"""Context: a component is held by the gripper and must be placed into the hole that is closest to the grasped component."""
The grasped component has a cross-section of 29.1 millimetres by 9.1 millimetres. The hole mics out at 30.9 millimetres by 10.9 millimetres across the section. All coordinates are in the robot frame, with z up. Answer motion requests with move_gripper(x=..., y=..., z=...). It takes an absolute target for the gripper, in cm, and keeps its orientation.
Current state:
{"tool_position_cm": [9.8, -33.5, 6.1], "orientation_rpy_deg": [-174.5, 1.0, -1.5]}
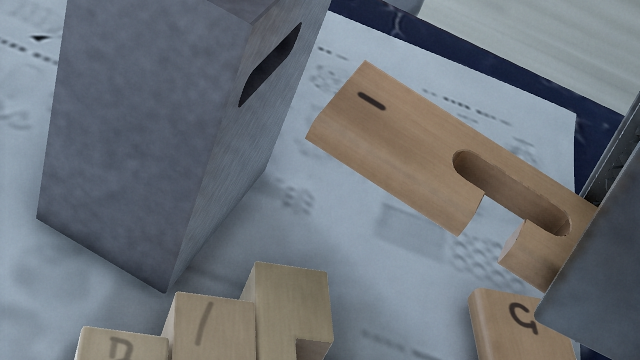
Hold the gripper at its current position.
move_gripper(x=9.8, y=-33.5, z=6.1)
